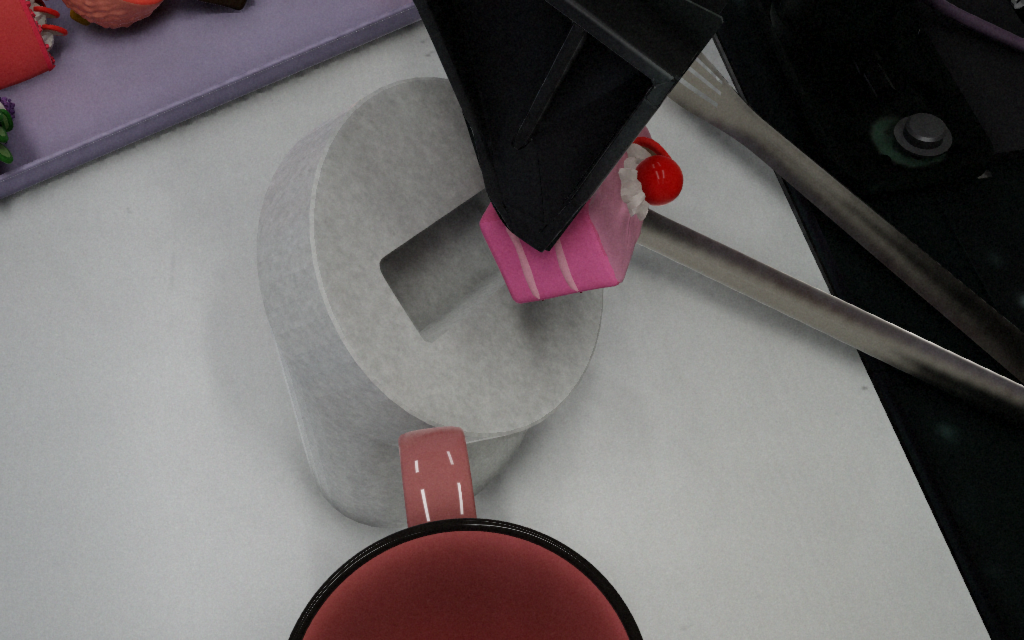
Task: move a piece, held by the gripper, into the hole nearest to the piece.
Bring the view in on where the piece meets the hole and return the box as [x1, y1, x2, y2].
[240, 0, 870, 630]
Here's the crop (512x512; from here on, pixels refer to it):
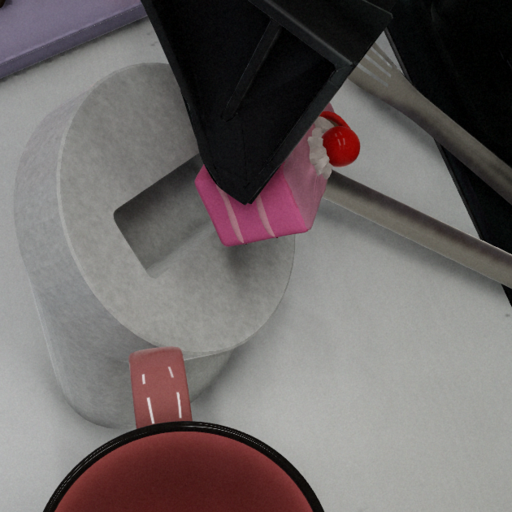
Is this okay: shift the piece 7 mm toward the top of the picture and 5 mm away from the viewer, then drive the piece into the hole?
Not yet. That move goes the wrong way. Swing the piece's back end 8° toward the top of the picture and 21° toward the viewer, pivoting on its leading end. Turn it 10° clockwise, as seen from its back end. Move the piece 7 mm toward the bottom of the picture and 5 mm away from the viewer. Then slide it straight in.
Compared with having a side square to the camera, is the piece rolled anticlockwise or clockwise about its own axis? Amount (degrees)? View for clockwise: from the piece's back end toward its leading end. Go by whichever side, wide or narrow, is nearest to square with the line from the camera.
Anticlockwise, 26°
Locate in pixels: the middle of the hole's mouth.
[188, 205]
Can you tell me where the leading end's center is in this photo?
[232, 166]
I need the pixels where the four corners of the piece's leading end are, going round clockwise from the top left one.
[239, 90], [266, 150], [222, 250], [189, 184]
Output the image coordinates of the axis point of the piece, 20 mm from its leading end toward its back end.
[281, 154]
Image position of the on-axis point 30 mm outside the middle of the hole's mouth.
[237, 186]
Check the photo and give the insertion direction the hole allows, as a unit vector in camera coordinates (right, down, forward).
[-0.64, 0.20, 0.74]
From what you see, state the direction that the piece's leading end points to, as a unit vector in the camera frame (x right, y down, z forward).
[-0.88, 0.18, 0.44]
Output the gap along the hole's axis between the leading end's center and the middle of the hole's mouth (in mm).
37 mm
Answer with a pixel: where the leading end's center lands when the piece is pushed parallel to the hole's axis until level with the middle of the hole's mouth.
[171, 192]
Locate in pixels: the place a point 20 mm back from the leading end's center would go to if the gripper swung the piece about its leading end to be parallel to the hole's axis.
[269, 151]
